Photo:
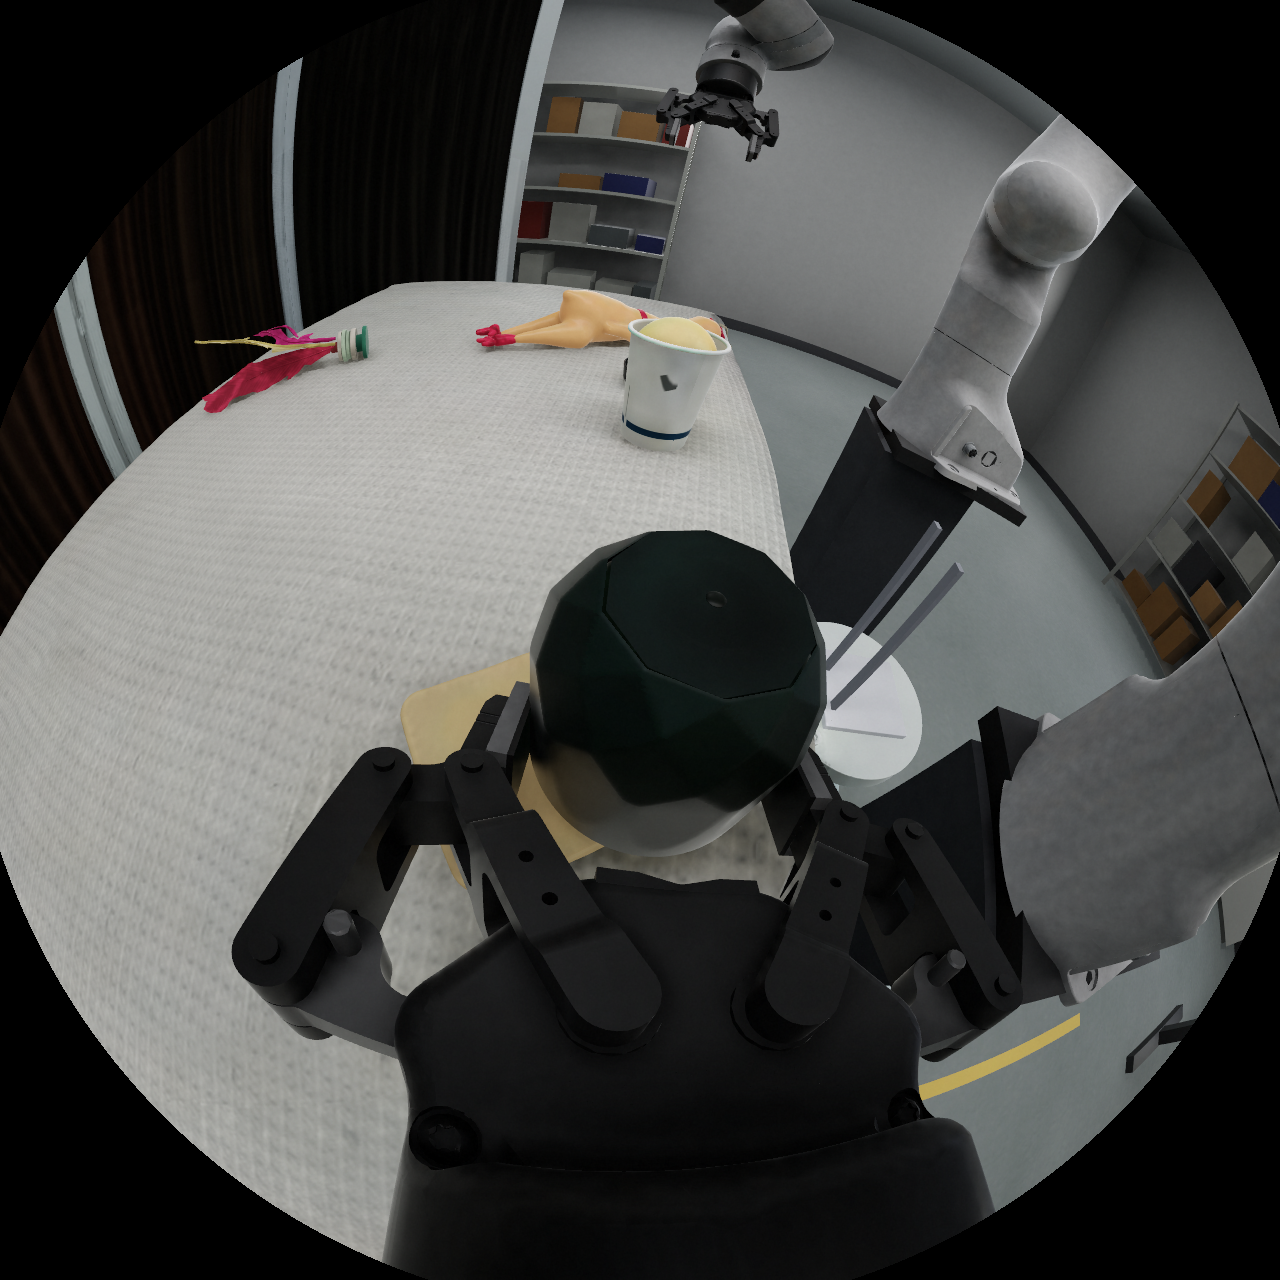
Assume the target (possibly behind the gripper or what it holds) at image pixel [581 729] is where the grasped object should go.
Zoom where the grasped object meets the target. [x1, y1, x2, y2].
[200, 350, 990, 1140]
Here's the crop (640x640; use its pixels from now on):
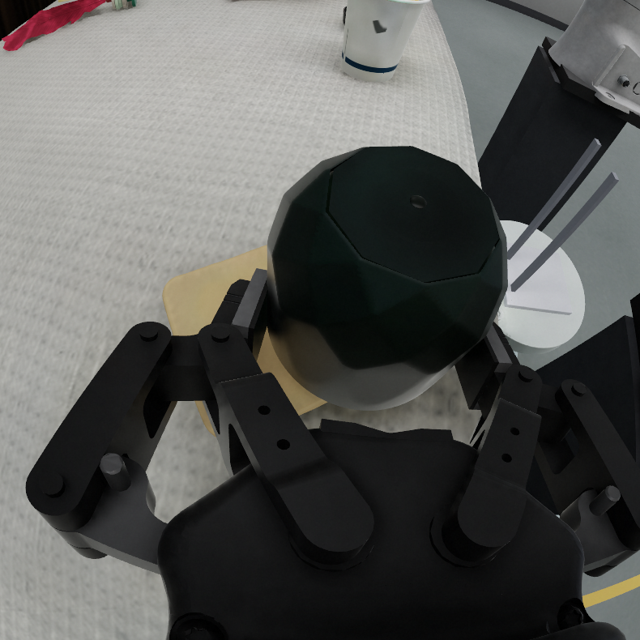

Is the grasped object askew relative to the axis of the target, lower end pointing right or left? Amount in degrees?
0 degrees

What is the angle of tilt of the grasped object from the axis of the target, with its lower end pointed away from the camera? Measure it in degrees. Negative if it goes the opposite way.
-1
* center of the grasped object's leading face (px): (364, 314)
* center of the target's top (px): (308, 307)
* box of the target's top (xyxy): [155, 206, 461, 445]
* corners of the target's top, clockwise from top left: (155, 281), (378, 206), (461, 324), (213, 445)
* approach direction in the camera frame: [-0.18, 0.59, 0.79]
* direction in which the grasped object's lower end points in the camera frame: [-0.18, 0.60, 0.78]

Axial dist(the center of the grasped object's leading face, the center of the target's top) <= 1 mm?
no
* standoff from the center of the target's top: 10 mm
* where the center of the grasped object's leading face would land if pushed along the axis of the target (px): (360, 324)
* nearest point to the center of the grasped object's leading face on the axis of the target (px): (310, 297)
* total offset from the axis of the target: 22 mm
